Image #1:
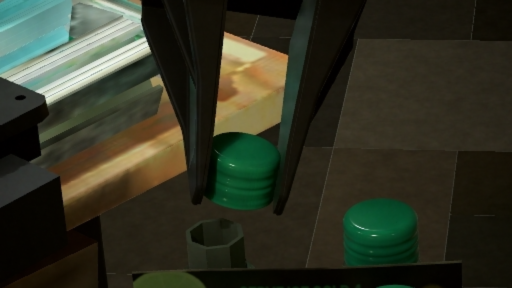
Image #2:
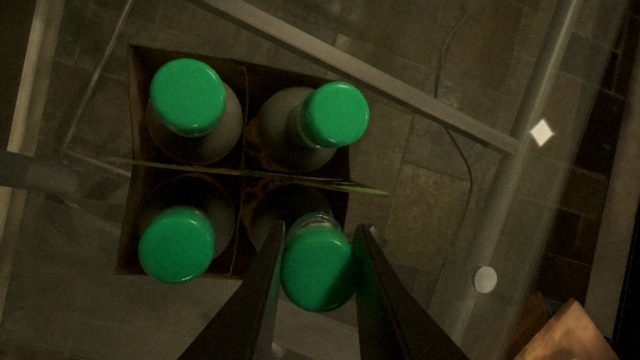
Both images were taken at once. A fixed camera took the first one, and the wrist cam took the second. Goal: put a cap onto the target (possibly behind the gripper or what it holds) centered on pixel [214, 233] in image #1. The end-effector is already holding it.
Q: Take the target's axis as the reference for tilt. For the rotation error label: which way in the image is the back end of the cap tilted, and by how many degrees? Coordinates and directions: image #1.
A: Right, 14°
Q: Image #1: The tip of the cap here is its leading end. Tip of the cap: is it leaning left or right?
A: Left.
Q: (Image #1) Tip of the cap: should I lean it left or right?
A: Right.
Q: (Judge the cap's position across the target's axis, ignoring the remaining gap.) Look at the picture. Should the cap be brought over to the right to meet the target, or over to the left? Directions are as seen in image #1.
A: left
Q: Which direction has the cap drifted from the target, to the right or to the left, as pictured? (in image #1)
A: It has drifted to the right.
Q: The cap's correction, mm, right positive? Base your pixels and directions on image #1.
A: -8.3 mm
